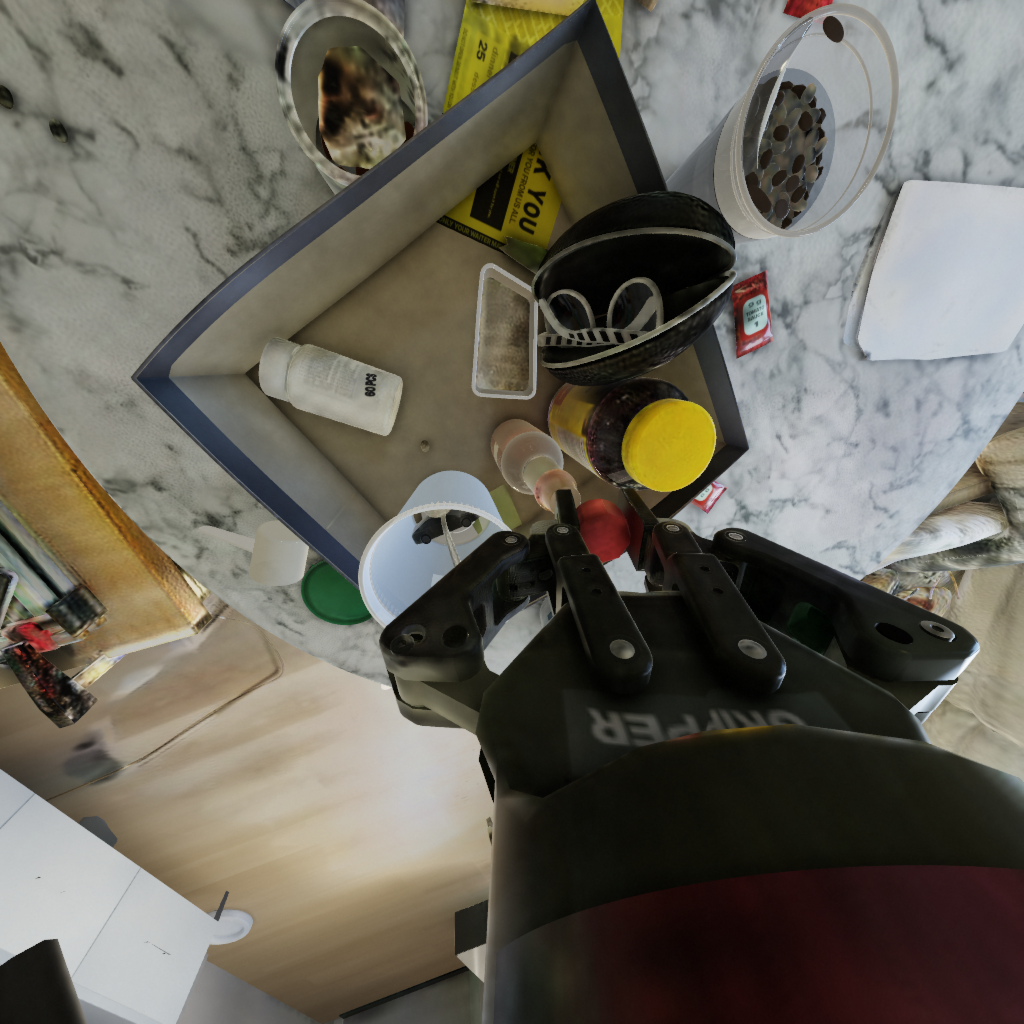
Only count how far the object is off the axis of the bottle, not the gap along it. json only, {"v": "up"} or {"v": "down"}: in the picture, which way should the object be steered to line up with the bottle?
{"v": "down"}

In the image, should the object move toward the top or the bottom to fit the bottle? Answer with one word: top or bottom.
bottom

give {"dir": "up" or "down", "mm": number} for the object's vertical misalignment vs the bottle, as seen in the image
{"dir": "up", "mm": 3.1}

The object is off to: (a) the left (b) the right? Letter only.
b

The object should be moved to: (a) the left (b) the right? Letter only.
a

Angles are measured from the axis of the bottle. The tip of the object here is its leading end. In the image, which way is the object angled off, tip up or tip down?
Tip up

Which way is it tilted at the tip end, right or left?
right

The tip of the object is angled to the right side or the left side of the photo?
It is angled to the right side.
